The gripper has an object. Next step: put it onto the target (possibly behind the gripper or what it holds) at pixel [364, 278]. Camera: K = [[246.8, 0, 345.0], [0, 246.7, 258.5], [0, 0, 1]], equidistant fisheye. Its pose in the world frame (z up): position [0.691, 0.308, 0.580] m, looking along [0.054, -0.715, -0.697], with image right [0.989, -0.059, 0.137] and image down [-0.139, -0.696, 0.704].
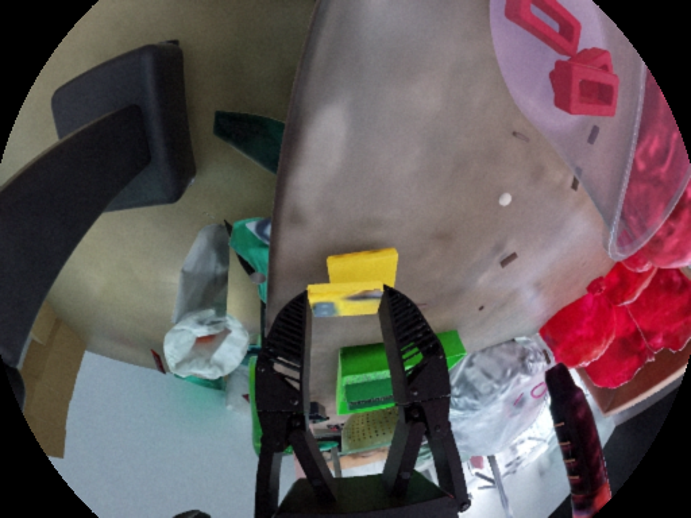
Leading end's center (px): (344, 295)
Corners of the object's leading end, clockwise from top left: (306, 283), (382, 279), (376, 304), (313, 307)
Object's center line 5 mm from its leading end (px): (345, 303)
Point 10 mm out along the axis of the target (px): (367, 291)
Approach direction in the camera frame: [-0.14, -0.70, 0.70]
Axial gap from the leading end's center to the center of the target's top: 7 mm
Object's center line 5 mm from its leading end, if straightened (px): (346, 302)
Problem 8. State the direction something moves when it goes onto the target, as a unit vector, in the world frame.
[0.00, 0.00, -1.00]
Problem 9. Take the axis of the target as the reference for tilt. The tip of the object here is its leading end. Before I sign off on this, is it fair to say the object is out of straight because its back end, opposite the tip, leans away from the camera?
Yes
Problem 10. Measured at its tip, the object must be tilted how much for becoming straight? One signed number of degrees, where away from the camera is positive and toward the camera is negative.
+9°
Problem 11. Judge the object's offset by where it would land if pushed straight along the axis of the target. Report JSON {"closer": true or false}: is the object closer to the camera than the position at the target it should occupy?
{"closer": false}
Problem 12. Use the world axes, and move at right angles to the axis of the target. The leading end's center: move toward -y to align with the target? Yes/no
No
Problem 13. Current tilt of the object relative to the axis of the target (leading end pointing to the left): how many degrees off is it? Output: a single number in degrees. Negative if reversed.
-6
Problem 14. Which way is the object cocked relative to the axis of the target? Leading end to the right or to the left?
Right
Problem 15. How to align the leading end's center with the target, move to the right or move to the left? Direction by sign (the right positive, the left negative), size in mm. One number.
13
